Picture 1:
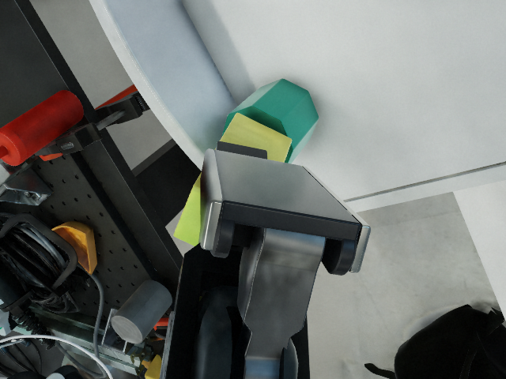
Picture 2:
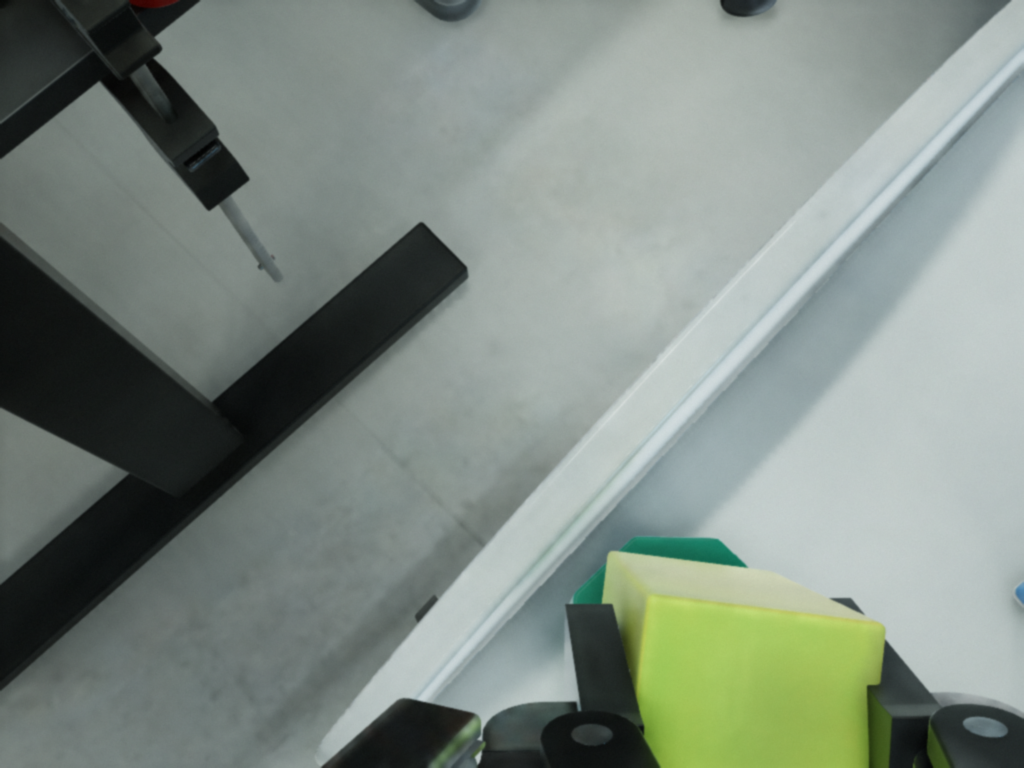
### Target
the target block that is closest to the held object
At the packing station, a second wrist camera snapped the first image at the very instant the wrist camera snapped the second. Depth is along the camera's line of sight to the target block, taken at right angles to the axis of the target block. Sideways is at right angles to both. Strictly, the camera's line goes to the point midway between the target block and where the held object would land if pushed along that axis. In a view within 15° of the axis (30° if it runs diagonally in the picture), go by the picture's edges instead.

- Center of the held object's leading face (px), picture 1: (253, 148)
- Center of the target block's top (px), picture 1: (256, 144)
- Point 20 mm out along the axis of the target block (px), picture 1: (238, 163)
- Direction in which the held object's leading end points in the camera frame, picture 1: [0.24, -0.57, 0.78]
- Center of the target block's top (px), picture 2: (677, 641)
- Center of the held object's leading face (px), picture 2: (681, 642)
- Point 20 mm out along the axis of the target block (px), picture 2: (693, 637)
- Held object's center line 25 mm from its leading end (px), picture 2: (706, 670)
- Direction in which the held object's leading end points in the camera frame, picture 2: [0.00, 0.06, 1.00]
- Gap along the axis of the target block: 4 mm
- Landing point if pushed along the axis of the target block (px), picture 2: (678, 643)
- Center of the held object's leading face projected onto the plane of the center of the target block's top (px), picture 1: (257, 144)
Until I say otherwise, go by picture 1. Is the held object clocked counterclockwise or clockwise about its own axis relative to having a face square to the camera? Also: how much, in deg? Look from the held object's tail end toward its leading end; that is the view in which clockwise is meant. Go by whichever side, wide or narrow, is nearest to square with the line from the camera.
0.8° clockwise
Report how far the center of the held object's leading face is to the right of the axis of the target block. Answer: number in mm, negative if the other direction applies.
0
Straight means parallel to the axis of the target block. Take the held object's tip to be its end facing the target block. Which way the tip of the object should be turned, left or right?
It should be turned to the right.
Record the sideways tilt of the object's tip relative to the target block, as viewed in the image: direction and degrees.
Left, 10.1°
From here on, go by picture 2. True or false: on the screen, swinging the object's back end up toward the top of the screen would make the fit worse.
False
